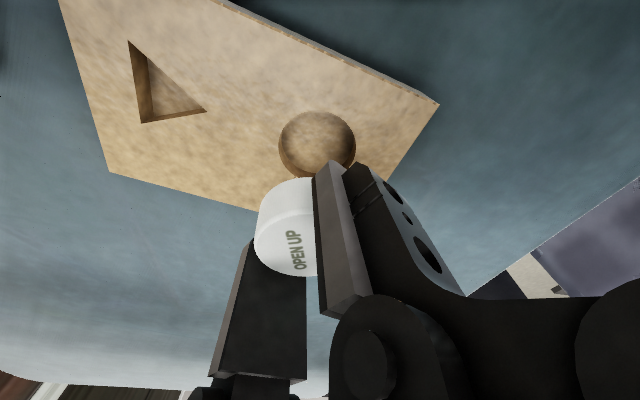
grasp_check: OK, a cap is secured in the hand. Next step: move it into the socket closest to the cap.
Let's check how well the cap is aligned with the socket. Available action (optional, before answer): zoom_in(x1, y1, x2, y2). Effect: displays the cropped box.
zoom_in(170, 60, 430, 320)
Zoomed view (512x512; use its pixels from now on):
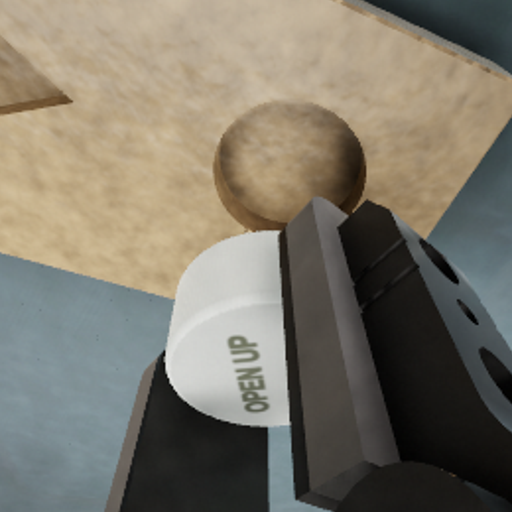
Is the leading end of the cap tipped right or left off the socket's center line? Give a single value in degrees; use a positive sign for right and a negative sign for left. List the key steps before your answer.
Leading end at [270, 305]
10 mm back along its center line: [272, 352]
If it were straight, that would be at [266, 351]
The difference has a component of 5.4 px right
At about 6.64 px/mm, that's 5.4 / 6.64 = 0.8 mm
Its tail end leans asin(0.8 / 10) = 5° that way, so its leading end points left
So: -5
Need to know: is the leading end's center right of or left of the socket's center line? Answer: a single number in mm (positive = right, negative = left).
-2.0
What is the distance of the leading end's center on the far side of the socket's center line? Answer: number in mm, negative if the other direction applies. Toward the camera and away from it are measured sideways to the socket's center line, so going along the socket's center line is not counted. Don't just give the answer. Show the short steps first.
Leading end at [270, 305], socket at [289, 178]
Gap along the axis ≈ 32.3 mm
Pushed straight in, it lands at [278, 208]
Its miss has a component of 30.4 px farther from the camera
Scale that way ≈ 4.01 px/mm
Offset = 30.4 / 4.01 = 7.6 mm
So: 7.6
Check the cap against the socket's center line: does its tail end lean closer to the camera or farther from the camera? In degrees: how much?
1° farther
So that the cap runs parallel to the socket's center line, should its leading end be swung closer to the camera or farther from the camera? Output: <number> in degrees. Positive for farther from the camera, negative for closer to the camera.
1
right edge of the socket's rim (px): [365, 184]
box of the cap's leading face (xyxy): [176, 229, 360, 362]
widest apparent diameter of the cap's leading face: 185 px
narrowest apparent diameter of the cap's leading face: 132 px
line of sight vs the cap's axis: 45°
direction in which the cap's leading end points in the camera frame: [-0.07, -0.65, 0.76]
